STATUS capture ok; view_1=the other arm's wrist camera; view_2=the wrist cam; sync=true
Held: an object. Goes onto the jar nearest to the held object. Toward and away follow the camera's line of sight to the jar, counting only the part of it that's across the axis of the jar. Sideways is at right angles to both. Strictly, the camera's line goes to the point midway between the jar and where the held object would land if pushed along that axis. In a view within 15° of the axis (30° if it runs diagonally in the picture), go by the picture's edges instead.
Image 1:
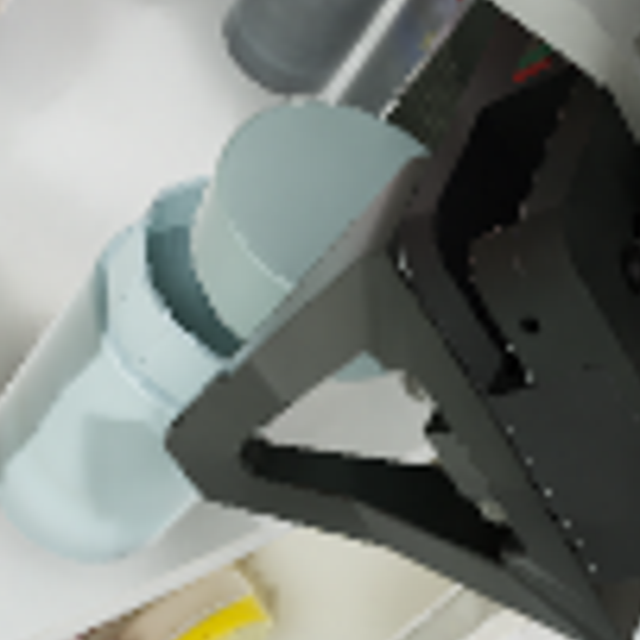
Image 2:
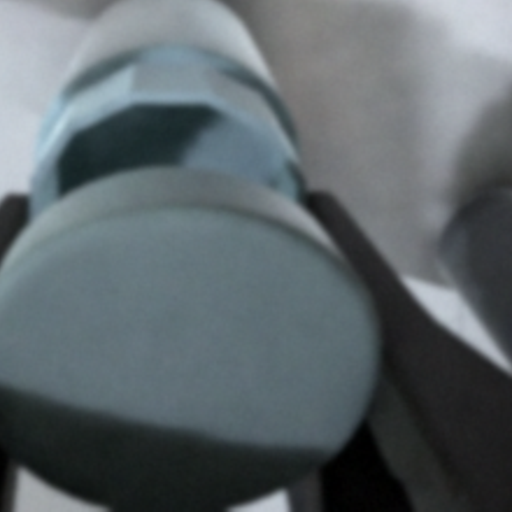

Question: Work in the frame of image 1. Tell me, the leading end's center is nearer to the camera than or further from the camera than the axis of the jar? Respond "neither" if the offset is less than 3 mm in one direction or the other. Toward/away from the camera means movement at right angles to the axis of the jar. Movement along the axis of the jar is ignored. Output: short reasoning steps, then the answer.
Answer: Image 1: leading end at (316, 272), jar at (238, 272)
Image 2: leading end at (171, 320), jar at (167, 217)
Let g be the gap along the axis, d the offset away from image 1's camera, and s the offset downward in image 1
s ≈ 9.7 mm
In image 1 it looks 7.8 mm out along the axis: 0.68 g + 0.73 d - 0.02 s = 7.8
In image 2 it looks 0.6 mm across the axis (right is positive): 0.99 d - 0.13 s = 0.6
Solving: g = 9.7 mm, d = 1.9 mm
So: neither
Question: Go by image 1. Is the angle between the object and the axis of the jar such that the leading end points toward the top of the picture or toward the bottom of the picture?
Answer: Down
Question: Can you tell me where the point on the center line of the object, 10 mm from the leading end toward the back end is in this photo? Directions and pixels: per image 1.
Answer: (337, 228)
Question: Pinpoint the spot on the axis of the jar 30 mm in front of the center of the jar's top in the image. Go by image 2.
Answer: (166, 373)
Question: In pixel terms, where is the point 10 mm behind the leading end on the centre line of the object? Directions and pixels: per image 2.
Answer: (174, 362)
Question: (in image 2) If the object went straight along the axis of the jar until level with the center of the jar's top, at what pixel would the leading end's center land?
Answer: (171, 277)
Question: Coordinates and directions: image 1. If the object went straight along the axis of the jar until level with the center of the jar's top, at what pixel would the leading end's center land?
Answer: (289, 305)
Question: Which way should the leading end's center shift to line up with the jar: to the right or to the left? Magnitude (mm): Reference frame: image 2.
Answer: 0.5 mm left
